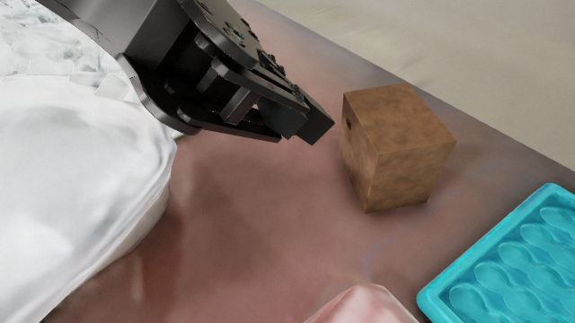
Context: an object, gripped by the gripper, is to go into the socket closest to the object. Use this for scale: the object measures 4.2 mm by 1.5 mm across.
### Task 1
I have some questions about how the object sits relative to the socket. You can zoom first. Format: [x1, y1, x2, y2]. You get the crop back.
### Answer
[280, 80, 380, 180]
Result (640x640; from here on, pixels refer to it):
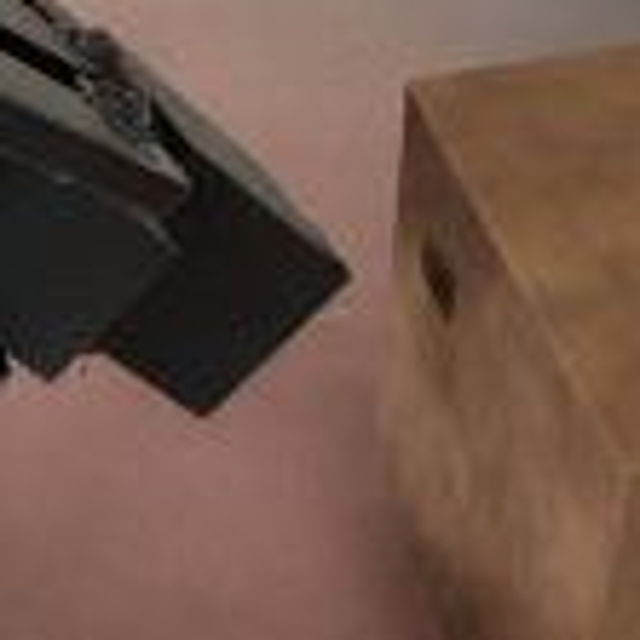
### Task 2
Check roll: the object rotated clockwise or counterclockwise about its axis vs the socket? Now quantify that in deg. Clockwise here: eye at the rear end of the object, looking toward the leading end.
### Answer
Can't tell exactly from this view: probably between 15° clockwise and 34° counterclockwise. A closer look or another angle would help.
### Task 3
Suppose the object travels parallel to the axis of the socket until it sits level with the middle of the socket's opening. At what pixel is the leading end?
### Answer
x=439, y=278
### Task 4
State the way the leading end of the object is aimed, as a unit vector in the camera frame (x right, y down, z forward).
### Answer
[0.97, -0.20, 0.15]
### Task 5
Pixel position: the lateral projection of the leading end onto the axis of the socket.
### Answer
x=342, y=293
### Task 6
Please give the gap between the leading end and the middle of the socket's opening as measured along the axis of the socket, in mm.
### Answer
8 mm
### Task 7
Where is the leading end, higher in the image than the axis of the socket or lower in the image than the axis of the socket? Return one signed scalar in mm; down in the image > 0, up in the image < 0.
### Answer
0
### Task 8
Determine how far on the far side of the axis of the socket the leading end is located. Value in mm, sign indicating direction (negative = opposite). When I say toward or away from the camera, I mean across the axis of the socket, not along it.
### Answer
0
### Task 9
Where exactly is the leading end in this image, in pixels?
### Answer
x=343, y=294
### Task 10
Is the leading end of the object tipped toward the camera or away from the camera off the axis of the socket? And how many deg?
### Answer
away, 5°
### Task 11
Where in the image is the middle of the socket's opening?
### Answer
x=437, y=277
